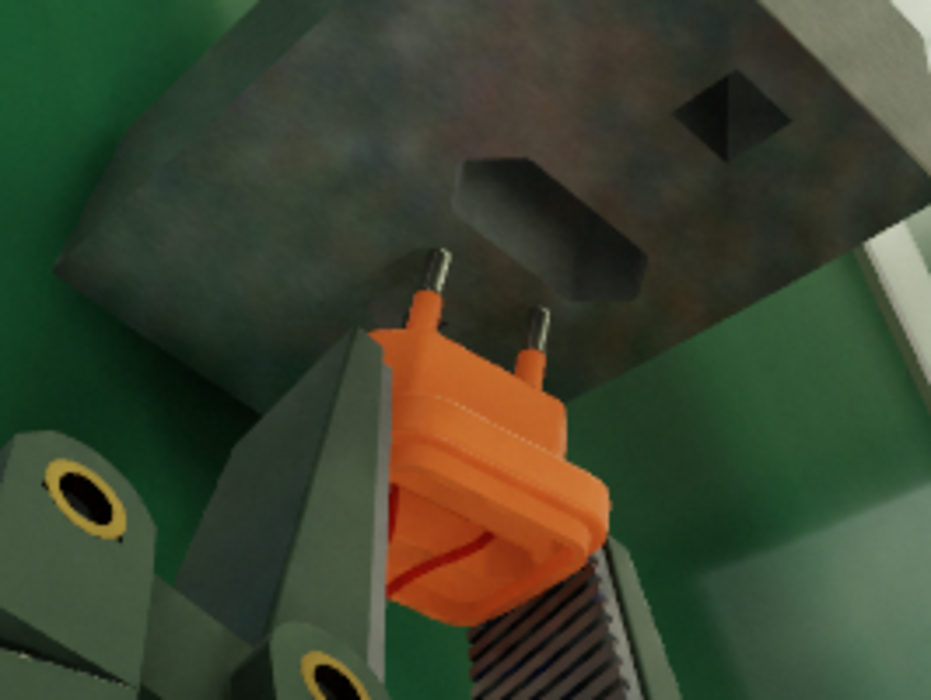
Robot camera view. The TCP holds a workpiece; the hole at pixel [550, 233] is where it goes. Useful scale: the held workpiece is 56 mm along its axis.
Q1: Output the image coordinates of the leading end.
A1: (489, 283)
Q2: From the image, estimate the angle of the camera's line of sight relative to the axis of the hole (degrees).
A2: 45°
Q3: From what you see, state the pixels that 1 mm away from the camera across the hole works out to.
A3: 5.0
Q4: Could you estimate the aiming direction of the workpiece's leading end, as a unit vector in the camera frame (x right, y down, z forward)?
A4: [0.15, -0.62, 0.77]
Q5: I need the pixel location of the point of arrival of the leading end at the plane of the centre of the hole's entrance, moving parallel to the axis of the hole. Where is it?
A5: (492, 273)
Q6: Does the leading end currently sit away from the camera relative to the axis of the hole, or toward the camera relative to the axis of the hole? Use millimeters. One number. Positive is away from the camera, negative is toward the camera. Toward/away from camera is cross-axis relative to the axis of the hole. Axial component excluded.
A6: +10.2
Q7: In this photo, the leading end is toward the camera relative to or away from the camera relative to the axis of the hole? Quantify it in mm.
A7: away, 10.2 mm
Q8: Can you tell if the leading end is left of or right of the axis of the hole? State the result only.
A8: left
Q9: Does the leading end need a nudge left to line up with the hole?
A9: no
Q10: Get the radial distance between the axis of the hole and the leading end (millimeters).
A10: 12.5 mm
